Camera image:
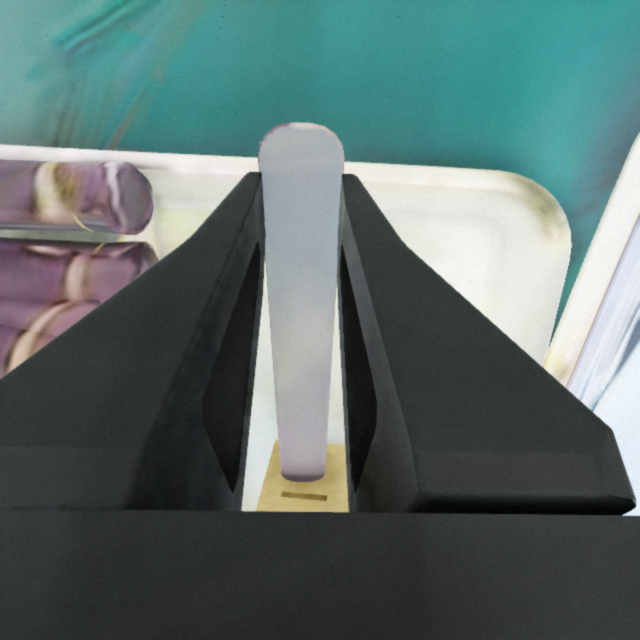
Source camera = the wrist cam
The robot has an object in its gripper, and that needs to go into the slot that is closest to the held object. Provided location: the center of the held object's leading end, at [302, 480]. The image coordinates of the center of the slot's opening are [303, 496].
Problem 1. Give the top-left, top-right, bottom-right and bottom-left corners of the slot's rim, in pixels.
[281, 491], [327, 495], [326, 501], [280, 496]

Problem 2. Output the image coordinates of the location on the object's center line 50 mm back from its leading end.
[302, 411]

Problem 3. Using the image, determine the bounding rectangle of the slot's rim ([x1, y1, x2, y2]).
[280, 491, 327, 501]

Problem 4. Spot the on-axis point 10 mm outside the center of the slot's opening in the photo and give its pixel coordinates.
[301, 481]

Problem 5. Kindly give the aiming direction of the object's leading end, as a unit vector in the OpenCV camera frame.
[-0.02, 0.69, 0.72]

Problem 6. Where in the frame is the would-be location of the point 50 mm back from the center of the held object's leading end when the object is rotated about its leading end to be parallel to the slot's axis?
[289, 394]

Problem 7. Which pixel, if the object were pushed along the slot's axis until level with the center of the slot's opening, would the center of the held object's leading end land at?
[303, 483]

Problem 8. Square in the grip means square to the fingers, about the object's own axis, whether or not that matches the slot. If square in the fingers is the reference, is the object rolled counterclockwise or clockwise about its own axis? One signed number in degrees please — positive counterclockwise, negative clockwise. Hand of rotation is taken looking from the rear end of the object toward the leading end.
0

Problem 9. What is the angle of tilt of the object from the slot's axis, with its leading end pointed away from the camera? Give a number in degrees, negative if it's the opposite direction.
9

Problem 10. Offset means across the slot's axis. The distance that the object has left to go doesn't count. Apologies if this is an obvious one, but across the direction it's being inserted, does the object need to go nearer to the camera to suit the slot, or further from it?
nearer

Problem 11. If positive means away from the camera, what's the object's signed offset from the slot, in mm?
+6 mm

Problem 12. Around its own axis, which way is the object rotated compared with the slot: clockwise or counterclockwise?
Counterclockwise

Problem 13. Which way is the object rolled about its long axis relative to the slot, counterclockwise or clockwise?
Counterclockwise

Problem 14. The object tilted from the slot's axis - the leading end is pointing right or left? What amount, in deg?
Left, 4°

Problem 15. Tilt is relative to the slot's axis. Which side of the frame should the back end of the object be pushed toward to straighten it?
Left
